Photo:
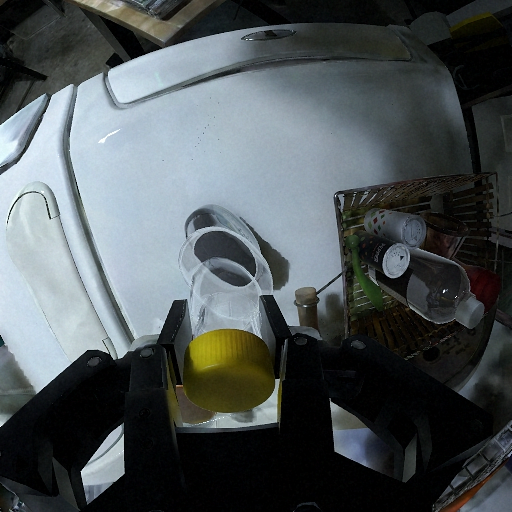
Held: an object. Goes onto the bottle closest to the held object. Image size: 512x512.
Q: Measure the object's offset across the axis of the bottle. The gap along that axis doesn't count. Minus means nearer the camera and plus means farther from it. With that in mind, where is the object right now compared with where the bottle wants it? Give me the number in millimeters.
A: +3.7 mm
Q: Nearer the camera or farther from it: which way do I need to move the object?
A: Nearer the camera.
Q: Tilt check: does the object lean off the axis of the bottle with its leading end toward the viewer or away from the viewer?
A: toward
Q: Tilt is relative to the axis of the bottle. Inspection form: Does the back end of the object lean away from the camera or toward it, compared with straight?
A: The back end leans 10° away from the camera.
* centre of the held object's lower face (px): [227, 359]
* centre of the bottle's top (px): [227, 345]
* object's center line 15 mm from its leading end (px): [229, 388]
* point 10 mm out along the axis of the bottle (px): [228, 360]
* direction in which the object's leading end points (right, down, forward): [-0.14, -0.44, 0.89]
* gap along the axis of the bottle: 0.0043 m
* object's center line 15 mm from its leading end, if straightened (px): [228, 384]
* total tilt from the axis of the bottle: 10 degrees
